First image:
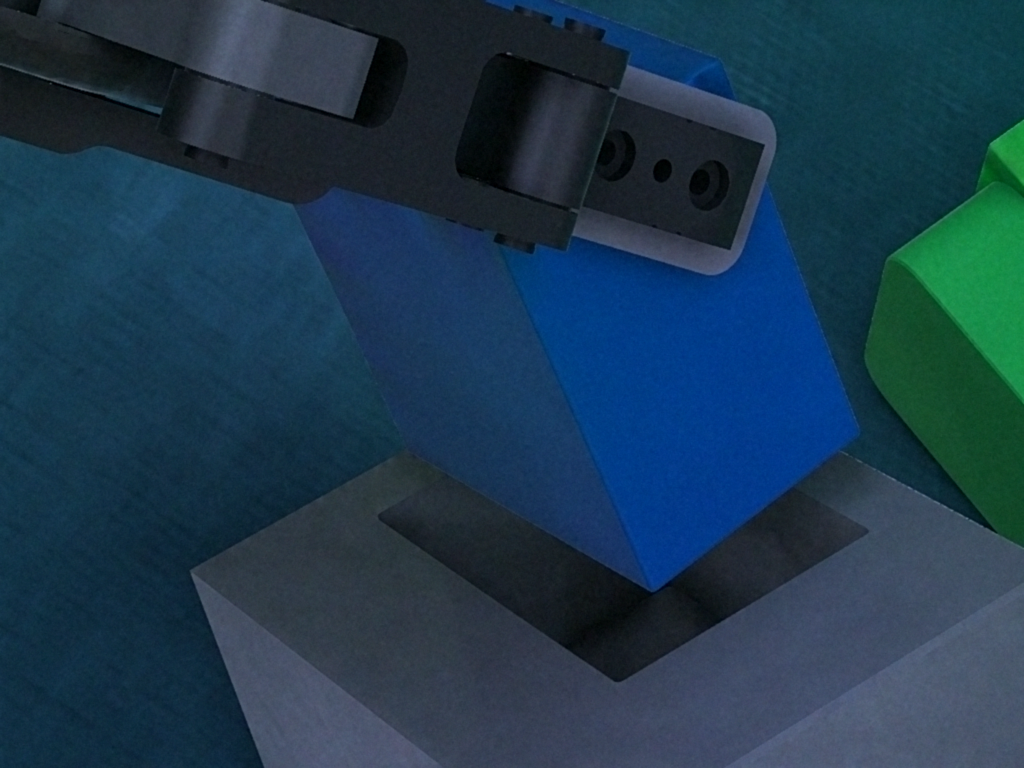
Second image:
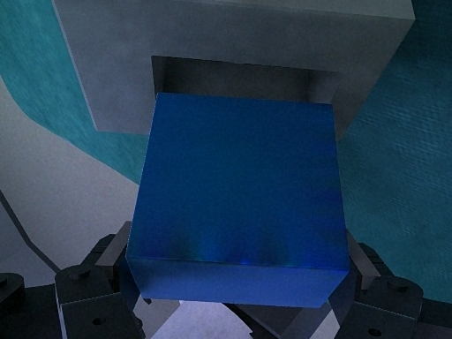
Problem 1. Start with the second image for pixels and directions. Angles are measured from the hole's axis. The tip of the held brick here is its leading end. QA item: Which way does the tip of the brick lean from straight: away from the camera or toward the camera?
The tip leans 6.3° away from the camera.

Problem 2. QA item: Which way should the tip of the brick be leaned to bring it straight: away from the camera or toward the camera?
The tip should be leaned 6.3° toward the camera.

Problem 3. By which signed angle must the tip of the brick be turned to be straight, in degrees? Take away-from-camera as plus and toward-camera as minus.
-6.3°

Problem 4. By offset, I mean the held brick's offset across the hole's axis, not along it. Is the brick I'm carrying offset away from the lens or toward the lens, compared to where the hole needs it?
It's offset away from the lens.

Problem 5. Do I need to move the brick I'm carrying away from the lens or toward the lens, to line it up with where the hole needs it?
I need to move it toward the lens.

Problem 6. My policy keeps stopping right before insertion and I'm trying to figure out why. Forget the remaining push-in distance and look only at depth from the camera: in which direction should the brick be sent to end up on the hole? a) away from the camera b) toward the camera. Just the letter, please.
b

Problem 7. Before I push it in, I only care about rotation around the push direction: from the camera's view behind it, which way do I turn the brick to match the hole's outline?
Clockwise

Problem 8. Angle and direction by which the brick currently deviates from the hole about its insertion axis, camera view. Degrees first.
2.3° counterclockwise

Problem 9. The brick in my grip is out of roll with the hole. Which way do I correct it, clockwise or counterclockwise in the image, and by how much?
Clockwise, by 2.3°.
